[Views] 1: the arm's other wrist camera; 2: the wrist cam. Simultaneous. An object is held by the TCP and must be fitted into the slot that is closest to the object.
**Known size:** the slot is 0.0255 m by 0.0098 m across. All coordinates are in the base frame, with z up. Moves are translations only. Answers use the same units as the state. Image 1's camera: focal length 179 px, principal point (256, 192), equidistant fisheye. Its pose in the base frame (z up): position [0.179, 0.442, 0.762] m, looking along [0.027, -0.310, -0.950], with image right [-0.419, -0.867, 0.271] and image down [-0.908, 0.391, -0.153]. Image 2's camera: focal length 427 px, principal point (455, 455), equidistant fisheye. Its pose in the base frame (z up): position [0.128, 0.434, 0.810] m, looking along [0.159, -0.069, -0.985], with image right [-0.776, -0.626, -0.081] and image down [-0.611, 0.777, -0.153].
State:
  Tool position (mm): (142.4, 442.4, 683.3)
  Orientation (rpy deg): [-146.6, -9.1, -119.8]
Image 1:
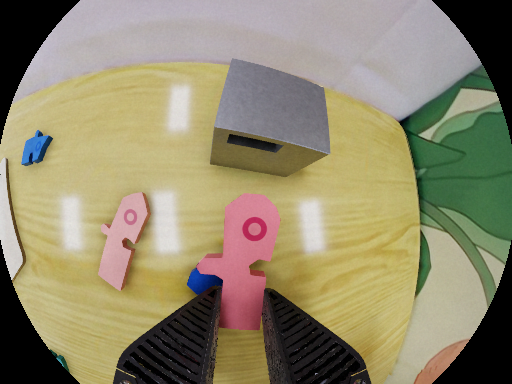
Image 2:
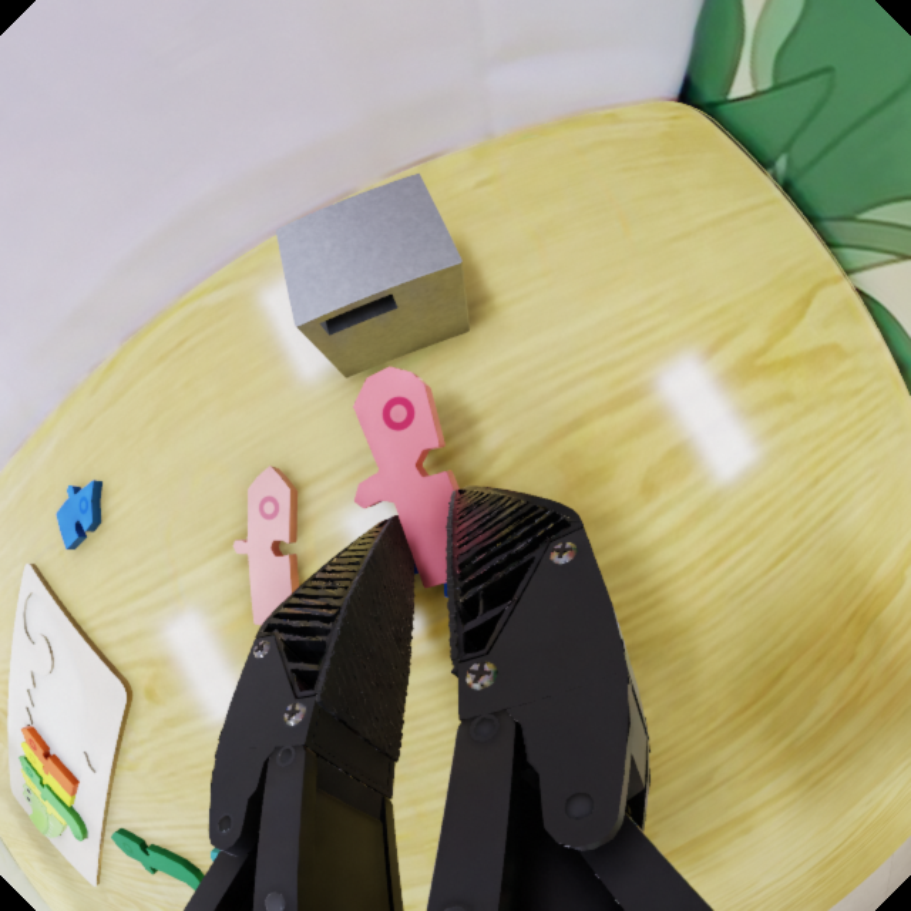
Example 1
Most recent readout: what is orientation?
[-146.6, -9.1, -119.8]
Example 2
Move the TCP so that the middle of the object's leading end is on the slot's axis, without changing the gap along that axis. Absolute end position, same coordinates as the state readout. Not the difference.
(143.4, 444.0, 681.6)
